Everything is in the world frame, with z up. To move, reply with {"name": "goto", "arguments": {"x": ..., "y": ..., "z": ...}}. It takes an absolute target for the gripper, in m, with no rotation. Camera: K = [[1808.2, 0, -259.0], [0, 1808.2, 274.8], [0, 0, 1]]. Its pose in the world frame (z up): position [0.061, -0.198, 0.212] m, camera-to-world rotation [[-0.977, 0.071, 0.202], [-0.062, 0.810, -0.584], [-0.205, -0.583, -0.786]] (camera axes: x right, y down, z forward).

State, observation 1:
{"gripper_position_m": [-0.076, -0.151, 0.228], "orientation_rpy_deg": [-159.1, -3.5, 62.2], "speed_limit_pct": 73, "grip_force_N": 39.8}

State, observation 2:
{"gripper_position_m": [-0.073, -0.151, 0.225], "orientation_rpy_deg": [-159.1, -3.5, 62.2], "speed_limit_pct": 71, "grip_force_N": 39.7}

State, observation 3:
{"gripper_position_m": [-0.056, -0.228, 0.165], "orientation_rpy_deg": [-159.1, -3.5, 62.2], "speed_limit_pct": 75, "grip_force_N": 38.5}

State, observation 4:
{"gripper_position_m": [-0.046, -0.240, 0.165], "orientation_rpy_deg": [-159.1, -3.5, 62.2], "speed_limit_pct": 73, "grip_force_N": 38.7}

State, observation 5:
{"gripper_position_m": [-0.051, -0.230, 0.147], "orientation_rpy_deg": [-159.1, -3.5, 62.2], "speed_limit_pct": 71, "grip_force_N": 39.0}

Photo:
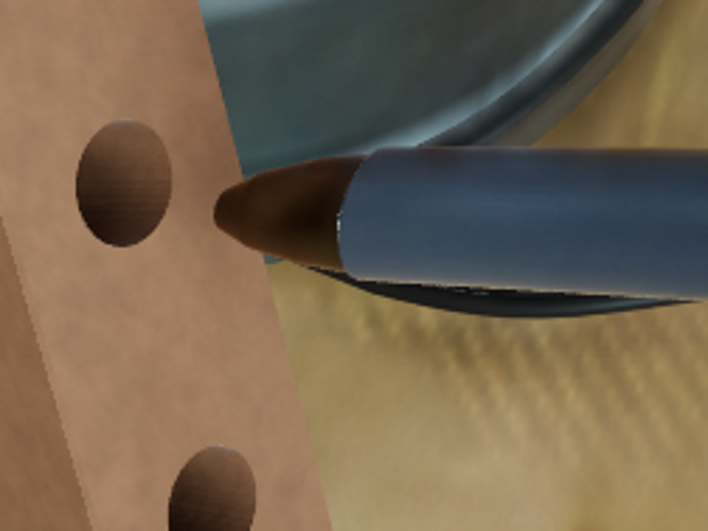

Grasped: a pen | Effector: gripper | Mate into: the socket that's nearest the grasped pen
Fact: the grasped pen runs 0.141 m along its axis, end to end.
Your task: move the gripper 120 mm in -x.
{"name": "goto", "arguments": {"x": -0.171, "y": -0.230, "z": 0.147}}
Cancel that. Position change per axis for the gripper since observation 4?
[-0.005, 0.010, -0.018]
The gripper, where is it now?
[-0.051, -0.230, 0.147]
